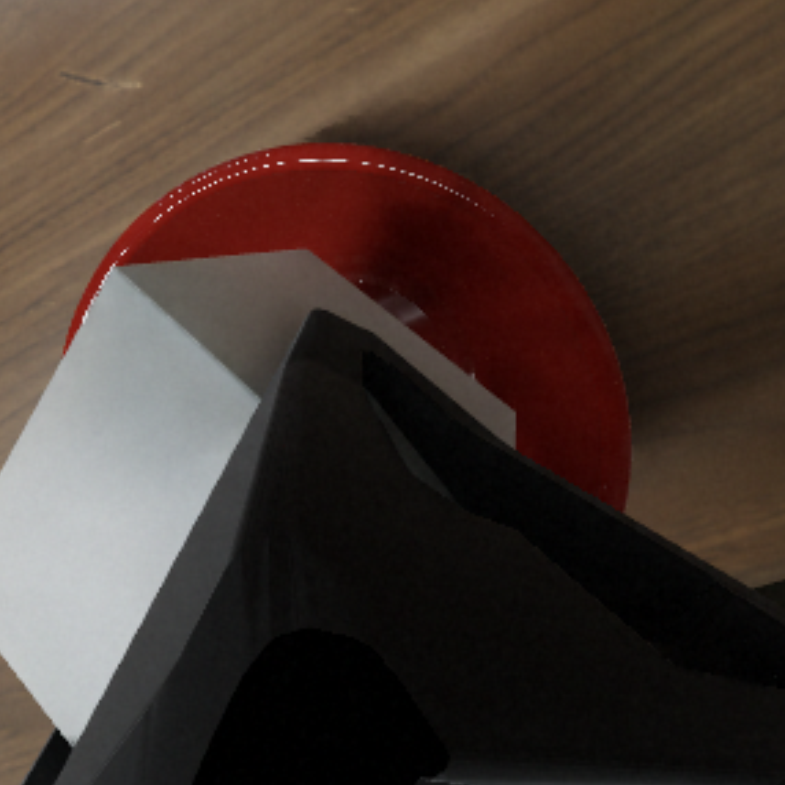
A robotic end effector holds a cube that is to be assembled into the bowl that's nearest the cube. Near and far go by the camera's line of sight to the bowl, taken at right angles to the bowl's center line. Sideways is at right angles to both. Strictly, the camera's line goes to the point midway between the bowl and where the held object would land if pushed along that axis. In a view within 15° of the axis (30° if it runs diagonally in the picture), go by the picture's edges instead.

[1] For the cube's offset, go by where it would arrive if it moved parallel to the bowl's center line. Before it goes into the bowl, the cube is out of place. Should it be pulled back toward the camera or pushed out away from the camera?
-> Pushed out
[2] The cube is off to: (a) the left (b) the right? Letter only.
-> b
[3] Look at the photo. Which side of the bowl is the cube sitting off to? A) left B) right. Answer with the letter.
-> B
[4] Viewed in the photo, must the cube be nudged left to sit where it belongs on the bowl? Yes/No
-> Yes
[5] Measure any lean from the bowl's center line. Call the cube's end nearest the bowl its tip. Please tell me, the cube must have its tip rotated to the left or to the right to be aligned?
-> To the left.
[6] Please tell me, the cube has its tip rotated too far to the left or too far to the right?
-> Too far to the right.
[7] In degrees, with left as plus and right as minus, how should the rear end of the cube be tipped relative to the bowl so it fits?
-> -8°
